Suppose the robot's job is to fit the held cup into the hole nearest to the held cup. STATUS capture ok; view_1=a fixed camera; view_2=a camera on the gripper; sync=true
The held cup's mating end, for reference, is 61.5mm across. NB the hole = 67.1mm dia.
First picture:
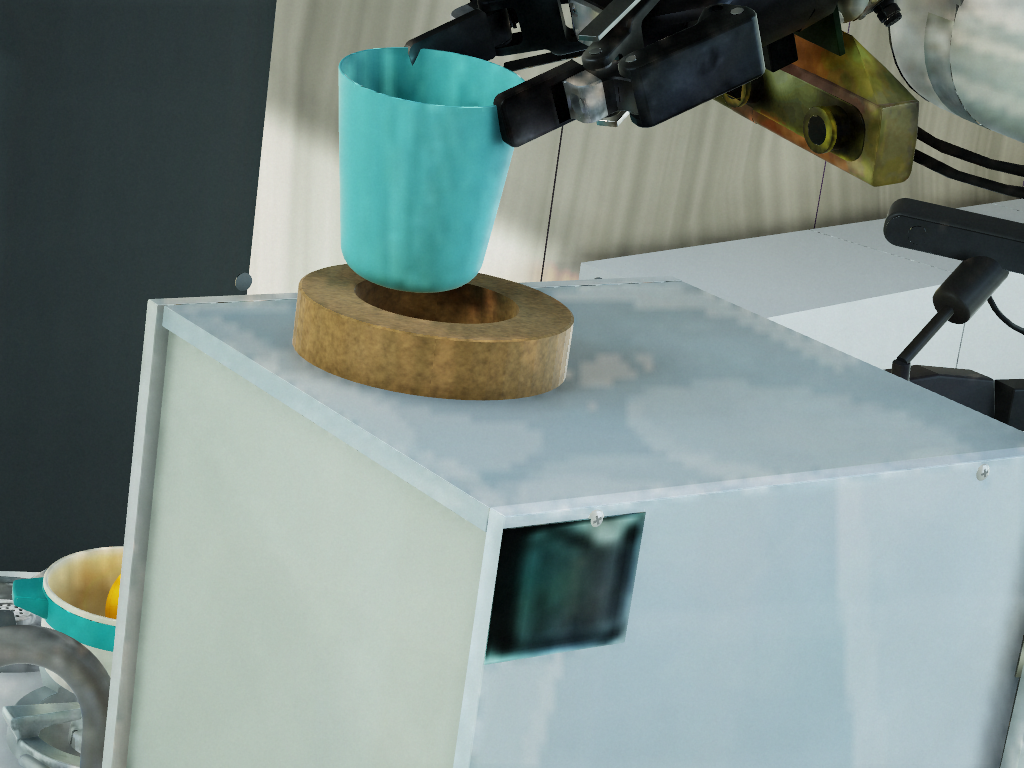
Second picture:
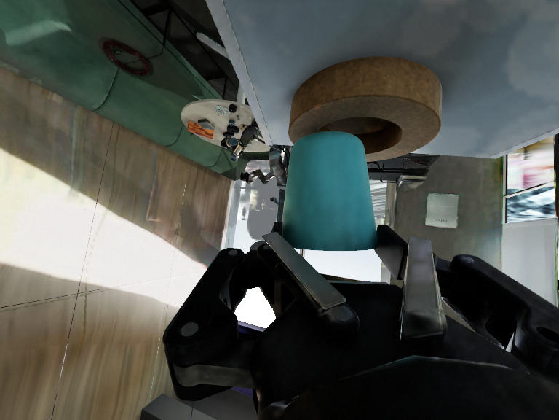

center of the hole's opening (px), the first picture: (437, 299)
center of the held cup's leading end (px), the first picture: (409, 273)
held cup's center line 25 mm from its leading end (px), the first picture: (416, 216)
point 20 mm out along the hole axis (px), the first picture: (443, 251)
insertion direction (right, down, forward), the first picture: [-0.13, 0.95, 0.29]
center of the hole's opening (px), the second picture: (355, 139)
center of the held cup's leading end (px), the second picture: (325, 141)
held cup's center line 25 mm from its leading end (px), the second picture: (326, 171)
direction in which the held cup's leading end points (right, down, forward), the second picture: [0.00, -1.00, 0.05]
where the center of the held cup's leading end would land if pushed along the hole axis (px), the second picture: (326, 136)
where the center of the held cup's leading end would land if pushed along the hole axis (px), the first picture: (408, 282)

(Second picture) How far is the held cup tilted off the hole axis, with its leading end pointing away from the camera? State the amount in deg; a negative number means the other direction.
-5

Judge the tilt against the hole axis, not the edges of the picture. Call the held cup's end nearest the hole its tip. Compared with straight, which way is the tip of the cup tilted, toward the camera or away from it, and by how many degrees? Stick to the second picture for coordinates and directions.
Toward the camera, 5°

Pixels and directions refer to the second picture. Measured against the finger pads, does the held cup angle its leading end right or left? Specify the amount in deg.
left, 1 degree

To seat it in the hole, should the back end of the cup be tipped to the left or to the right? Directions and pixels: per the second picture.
left

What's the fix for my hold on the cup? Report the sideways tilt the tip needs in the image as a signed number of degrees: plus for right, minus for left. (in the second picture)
5°

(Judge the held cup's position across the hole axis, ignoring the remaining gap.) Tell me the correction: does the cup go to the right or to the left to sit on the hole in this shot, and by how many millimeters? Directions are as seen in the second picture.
To the right, 23.7 millimeters

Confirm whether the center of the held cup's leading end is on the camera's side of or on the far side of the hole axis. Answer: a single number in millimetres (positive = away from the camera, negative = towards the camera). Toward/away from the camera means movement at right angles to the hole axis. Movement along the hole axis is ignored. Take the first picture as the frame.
+20.6

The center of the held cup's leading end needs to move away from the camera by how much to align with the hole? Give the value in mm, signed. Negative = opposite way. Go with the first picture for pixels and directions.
-20.6
